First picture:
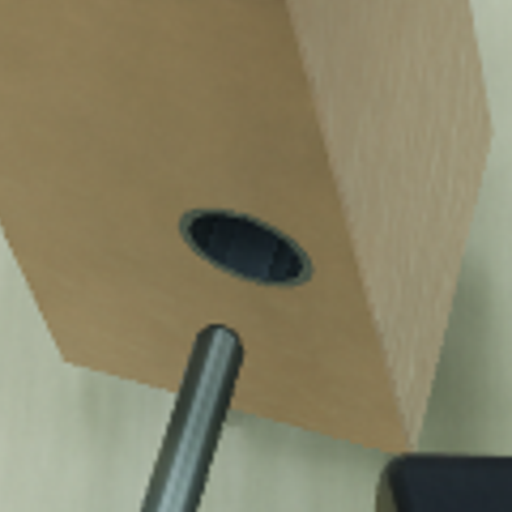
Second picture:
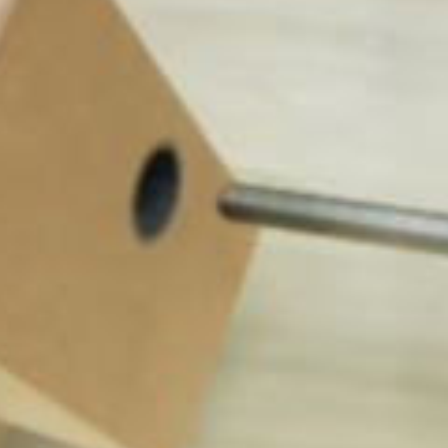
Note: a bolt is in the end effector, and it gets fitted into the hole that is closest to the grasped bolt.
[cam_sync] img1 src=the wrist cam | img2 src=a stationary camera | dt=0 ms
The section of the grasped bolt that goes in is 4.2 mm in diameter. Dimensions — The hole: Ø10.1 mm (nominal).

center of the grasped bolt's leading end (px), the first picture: [223, 334]
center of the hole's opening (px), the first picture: [245, 248]
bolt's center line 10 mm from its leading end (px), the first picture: [188, 447]
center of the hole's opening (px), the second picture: [157, 192]
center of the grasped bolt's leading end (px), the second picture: [223, 200]
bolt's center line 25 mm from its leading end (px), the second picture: [443, 234]
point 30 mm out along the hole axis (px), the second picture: [415, 250]
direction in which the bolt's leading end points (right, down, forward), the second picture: [-0.91, -0.08, 0.41]
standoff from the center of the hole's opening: 8.1 mm
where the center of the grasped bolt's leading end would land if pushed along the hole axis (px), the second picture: [158, 185]
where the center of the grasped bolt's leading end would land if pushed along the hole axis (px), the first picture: [251, 247]
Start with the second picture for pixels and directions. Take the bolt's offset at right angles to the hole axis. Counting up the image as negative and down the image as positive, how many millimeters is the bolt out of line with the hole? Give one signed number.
-0.8 mm
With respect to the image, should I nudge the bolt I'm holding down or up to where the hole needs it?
down
